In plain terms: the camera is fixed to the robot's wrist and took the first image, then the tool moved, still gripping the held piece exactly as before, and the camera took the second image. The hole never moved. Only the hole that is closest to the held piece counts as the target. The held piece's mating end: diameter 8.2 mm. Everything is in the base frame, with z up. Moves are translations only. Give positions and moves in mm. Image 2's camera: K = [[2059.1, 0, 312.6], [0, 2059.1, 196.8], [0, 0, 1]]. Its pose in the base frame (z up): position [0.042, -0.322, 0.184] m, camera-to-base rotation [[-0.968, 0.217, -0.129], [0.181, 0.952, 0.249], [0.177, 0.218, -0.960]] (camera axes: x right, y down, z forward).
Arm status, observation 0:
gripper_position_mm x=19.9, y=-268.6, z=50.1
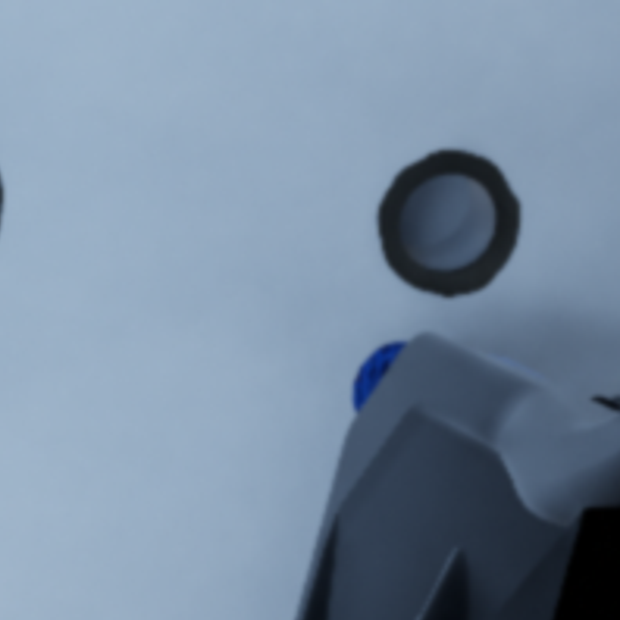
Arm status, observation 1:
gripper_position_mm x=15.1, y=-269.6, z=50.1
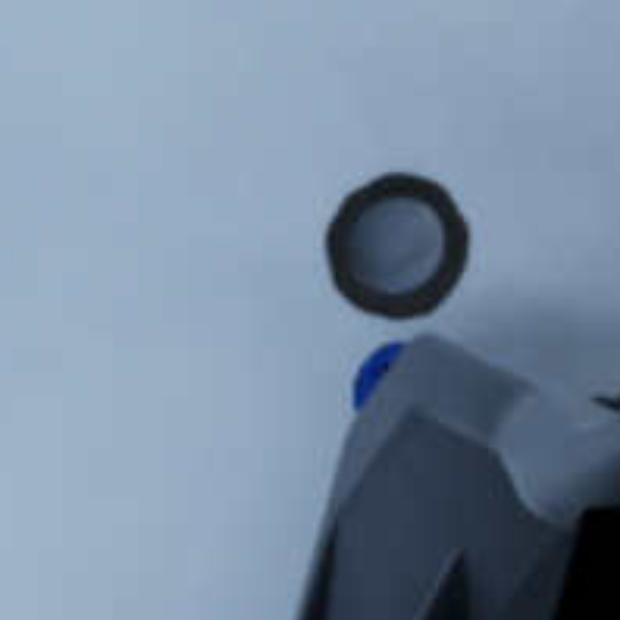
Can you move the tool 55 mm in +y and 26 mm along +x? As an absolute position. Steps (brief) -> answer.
Now at x=15.1, y=-269.6, z=50.1
Move by x=26.0, y=55.0, z=0.0
x: 15.1 + 26.0 = 41.1
y: -269.6 + 55.0 = -214.6
z: 50.1 + 0.0 = 50.1
Answer: x=41.1, y=-214.6, z=50.1
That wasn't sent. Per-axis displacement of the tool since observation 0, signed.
x=-4.8, y=-1.0, z=0.0
